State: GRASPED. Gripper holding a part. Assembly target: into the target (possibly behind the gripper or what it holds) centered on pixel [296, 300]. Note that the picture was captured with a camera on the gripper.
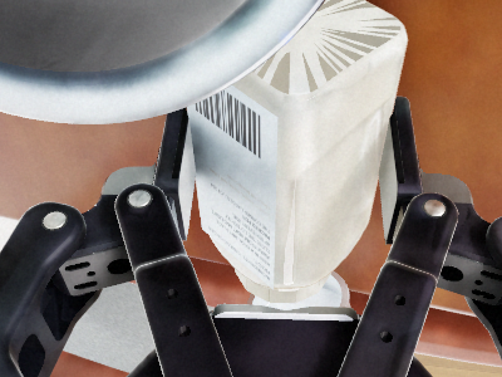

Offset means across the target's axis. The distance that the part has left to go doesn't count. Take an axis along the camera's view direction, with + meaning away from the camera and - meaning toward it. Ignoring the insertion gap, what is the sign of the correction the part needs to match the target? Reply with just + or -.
+
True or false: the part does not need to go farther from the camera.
False
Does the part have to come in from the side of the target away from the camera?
No
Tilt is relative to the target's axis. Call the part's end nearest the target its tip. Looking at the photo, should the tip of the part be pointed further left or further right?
It should be pointed further right.
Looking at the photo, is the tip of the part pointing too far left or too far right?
It's pointing too far left.
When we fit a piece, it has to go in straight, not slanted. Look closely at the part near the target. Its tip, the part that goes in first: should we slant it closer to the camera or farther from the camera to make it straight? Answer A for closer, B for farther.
A
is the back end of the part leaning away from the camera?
no
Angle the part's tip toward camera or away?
toward
